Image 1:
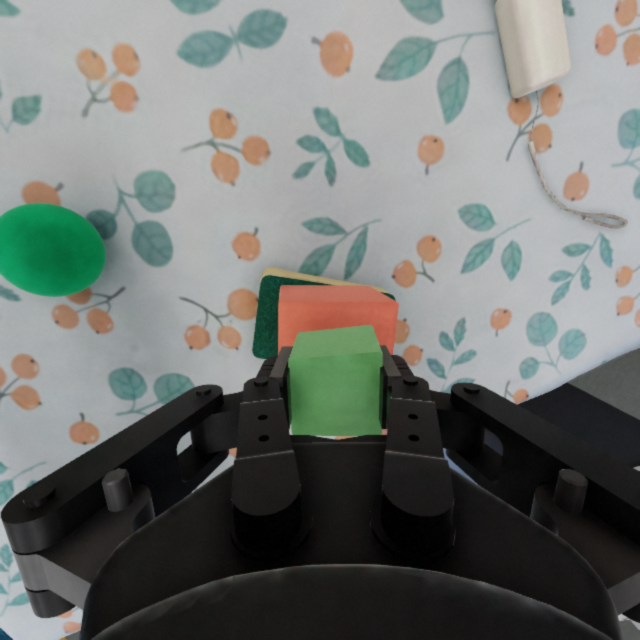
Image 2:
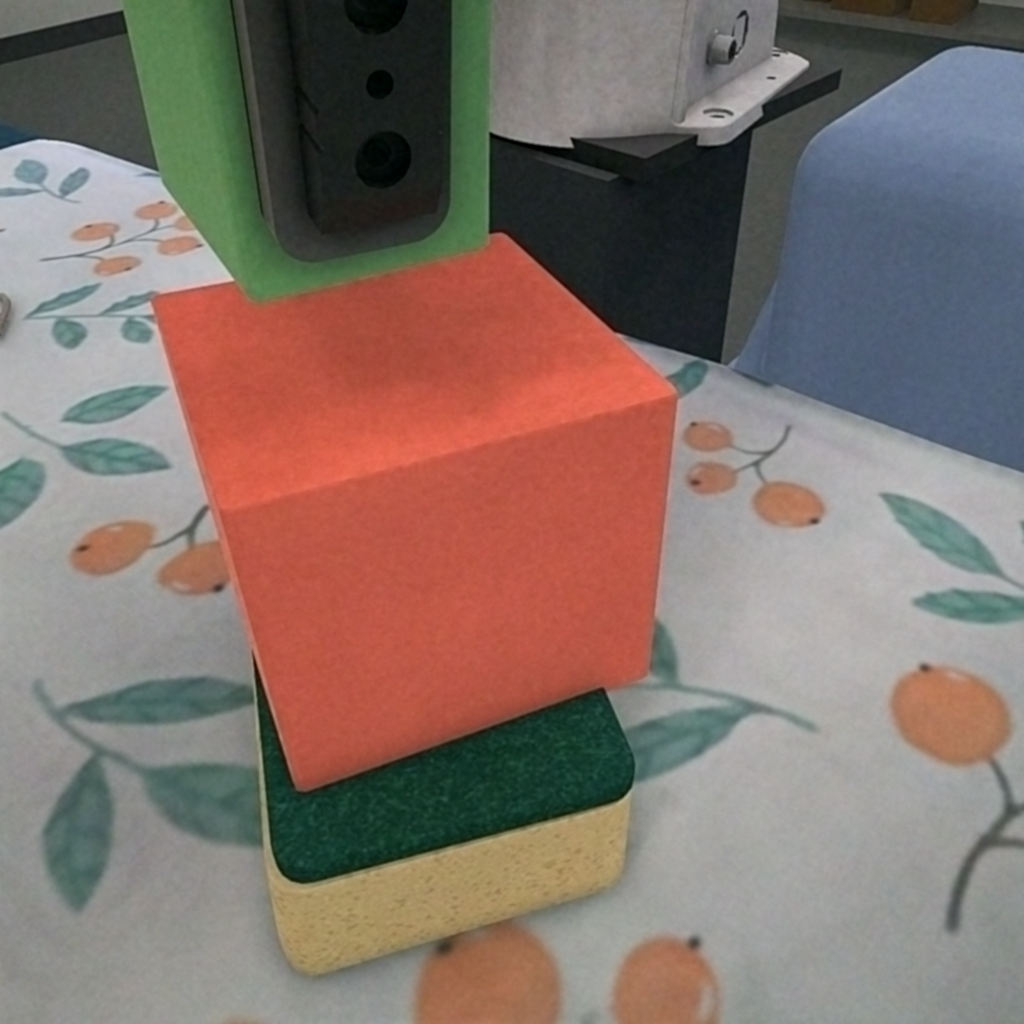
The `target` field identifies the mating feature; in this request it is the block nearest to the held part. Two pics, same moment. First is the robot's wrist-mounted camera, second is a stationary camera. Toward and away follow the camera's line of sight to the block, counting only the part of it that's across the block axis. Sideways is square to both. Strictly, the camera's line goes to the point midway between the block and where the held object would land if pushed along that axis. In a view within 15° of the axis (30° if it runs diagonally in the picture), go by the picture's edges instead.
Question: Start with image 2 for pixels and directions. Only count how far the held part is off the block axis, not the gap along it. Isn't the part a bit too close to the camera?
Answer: Yes

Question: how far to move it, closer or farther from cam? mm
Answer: farther, 7.2 mm

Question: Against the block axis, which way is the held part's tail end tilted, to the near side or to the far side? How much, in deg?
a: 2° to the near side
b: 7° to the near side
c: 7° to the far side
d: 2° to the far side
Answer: b

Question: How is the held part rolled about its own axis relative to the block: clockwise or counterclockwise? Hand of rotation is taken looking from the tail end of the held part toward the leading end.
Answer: counterclockwise

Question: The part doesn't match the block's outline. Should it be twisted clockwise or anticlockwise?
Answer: clockwise

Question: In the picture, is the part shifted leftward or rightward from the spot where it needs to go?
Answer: It's shifted leftward.

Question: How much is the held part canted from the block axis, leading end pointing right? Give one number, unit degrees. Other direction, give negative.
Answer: -1
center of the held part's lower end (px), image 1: (335, 360)
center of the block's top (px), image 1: (336, 360)
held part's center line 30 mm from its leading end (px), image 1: (336, 386)
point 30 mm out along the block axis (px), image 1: (345, 382)
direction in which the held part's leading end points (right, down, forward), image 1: [0.02, -0.23, 0.97]
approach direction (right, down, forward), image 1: [-0.10, -0.25, 0.96]
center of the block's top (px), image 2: (391, 338)
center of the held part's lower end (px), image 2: (321, 216)
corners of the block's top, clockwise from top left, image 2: (147, 294), (506, 225), (683, 391), (211, 515)
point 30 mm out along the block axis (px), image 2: (371, 160)
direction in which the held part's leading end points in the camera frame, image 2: [-0.02, 0.69, 0.72]
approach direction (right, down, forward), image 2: [0.02, 0.77, 0.64]
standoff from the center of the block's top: 25.0 mm
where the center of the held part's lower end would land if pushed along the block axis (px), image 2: (344, 365)
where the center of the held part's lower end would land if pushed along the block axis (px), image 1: (328, 345)
